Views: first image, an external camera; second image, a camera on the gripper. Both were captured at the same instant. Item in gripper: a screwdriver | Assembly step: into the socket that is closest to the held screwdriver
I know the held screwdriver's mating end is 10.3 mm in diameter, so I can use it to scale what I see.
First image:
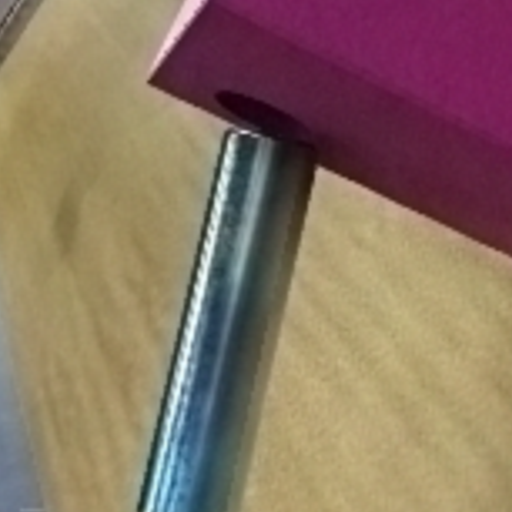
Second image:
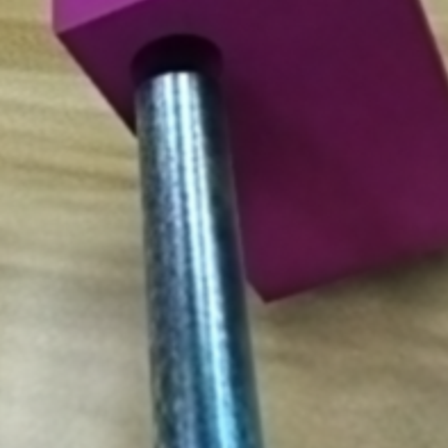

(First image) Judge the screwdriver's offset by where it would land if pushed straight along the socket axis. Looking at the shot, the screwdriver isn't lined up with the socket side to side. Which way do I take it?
Left
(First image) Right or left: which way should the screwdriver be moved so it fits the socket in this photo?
left
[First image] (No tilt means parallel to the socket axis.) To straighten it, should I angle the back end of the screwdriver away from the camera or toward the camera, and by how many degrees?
Toward the camera, 10.0 degrees
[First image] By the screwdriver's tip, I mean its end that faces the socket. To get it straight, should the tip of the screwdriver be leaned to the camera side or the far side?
Lean it 10.0° to the far side.
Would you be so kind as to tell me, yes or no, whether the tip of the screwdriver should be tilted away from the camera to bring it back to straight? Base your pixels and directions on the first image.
Yes
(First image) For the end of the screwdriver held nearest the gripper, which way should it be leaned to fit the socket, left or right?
left
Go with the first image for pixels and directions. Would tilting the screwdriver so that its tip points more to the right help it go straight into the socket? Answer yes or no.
yes
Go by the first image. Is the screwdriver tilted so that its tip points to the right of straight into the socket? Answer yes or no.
no
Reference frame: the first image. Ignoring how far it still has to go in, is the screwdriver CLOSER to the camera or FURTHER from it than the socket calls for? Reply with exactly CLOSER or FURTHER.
FURTHER
